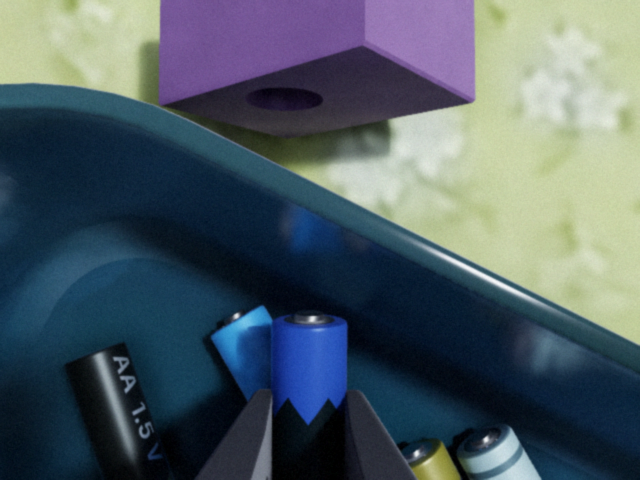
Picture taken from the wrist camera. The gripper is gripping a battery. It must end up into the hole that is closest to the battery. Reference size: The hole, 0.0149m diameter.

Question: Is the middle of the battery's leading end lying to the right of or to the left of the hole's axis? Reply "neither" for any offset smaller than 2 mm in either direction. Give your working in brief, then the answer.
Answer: Leading end at [309, 312], hole at [284, 100]
Gap along the axis ≈ 40.0 mm
Pushed straight in, it lands at [309, 95]
Its miss has a component of 25.9 px to the right
Scale that way ≈ 5.32 px/mm
Offset = 25.9 / 5.32 = 4.9 mm
Answer: right
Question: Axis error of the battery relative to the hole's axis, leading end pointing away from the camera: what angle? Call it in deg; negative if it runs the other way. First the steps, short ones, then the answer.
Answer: If it were straight, the battery would be seen about 94° from end-on
It's seen about 100° from end-on
Its rear end leans 100 - 94 = 6° further from the camera, so its leading end points nearer to the camera
Answer: -6
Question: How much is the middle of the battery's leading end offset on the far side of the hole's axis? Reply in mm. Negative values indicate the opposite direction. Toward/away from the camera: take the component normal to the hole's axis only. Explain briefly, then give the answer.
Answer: Leading end at [309, 312], hole at [284, 100]
Gap along the axis ≈ 40.0 mm
Pushed straight in, it lands at [309, 95]
Its miss has a component of 4.4 px nearer to the camera
Scale that way ≈ 1.59 px/mm
Offset = 4.4 / 1.59 = 2.8 mm
Answer: -2.8
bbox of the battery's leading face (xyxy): [274, 306, 343, 318]
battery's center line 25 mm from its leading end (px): [308, 446]
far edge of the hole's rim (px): [284, 110]
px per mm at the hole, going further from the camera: 1.6
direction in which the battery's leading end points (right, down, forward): [0.01, -1.00, -0.05]
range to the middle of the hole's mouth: 11.3 cm
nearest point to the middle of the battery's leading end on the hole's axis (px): [283, 311]
